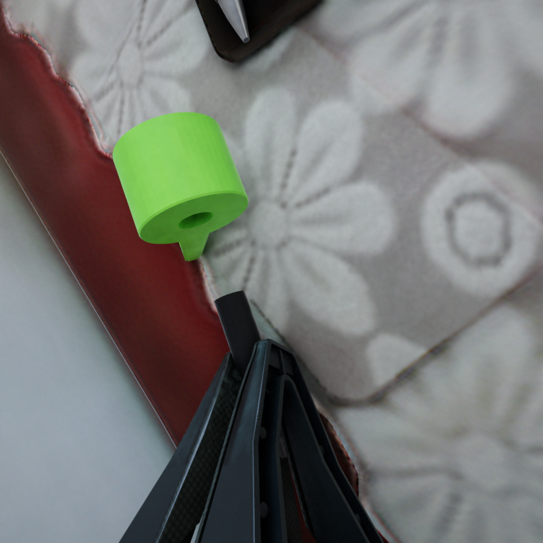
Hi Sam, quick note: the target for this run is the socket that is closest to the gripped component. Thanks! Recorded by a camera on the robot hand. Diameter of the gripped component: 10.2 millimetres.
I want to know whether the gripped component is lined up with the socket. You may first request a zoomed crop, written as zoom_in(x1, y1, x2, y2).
zoom_in(90, 190, 330, 430)
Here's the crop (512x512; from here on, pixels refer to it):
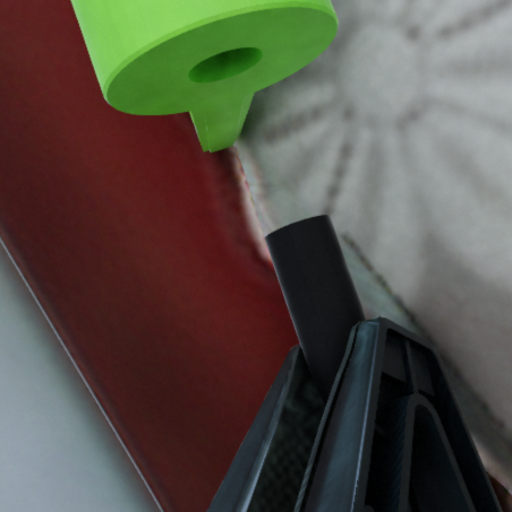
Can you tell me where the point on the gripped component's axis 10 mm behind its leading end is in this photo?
[319, 291]
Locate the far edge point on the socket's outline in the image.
[230, 77]
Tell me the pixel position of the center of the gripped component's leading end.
[297, 227]
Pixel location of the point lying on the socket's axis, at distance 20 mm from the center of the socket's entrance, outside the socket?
[273, 194]
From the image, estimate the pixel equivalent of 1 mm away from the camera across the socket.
2.3
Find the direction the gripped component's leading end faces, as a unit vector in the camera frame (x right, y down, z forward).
[-0.34, -0.92, 0.18]
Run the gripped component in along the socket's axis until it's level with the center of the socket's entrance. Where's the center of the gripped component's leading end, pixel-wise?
[243, 80]
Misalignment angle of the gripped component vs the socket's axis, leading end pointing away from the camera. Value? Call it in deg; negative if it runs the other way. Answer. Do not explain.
1
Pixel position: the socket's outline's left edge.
[188, 78]
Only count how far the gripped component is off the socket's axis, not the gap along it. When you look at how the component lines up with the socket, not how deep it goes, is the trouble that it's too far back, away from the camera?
Yes
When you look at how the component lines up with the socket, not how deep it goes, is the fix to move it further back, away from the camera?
No
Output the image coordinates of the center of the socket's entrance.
[225, 65]
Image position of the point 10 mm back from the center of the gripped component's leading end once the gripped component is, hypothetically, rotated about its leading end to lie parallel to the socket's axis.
[320, 290]
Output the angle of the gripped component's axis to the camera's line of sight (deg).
81°
